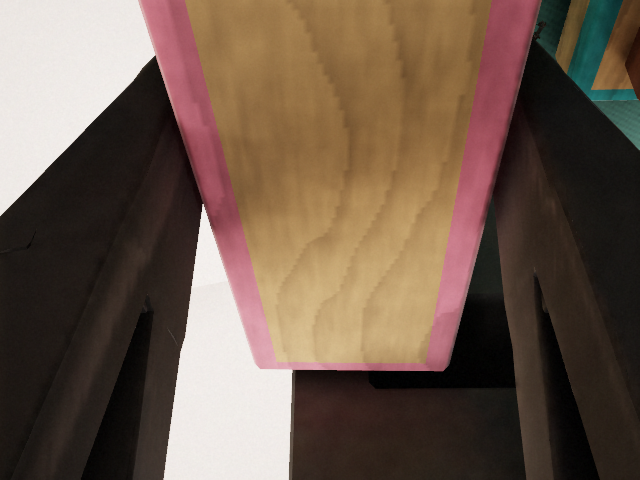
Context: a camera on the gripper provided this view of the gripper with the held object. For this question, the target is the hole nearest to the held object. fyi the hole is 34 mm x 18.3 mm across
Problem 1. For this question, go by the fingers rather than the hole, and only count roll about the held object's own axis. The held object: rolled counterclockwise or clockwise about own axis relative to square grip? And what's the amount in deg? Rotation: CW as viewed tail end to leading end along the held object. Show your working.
Across its leading end, its midline runs from [258, 327] to [445, 329]
Square in the fingers, that would run from [258, 328] to [445, 328]
So it's rolled about 1° clockwise
Final answer: Clockwise, 1°

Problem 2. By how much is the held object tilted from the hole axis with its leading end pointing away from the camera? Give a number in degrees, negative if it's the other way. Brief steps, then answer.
Leading end at [351, 328]
50 mm back along its center line: [345, 129]
If it were straight, that would be at [351, 108]
The difference has a component of 20.9 px closer to the camera
At about 6.45 px/mm, that's 20.9 / 6.45 = 3.2 mm
Its tail end leans asin(3.2 / 50) = 4° that way, so its leading end points farther from the camera
Final answer: +4

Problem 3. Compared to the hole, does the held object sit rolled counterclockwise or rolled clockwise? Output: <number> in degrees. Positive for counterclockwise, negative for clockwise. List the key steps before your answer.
Across its leading end, its midline runs from [258, 327] to [445, 329]
Matched to the hole, that would run from [258, 330] to [445, 326]
So it's rolled about 2° clockwise
Final answer: -2

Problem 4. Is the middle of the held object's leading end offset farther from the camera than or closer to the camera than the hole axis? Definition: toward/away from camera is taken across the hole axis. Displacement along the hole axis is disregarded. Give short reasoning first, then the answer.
Leading end at [351, 328], hole at [465, 338]
Gap along the axis ≈ 4.7 mm
Pushed straight in, it lands at [351, 341]
Its miss has a component of 20.1 px closer to the camera
Scale that way ≈ 5.1 px/mm
Offset = 20.1 / 5.1 = 3.9 mm
Final answer: Closer
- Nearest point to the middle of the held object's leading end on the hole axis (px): [469, 325]
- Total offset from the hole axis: 19.8 mm
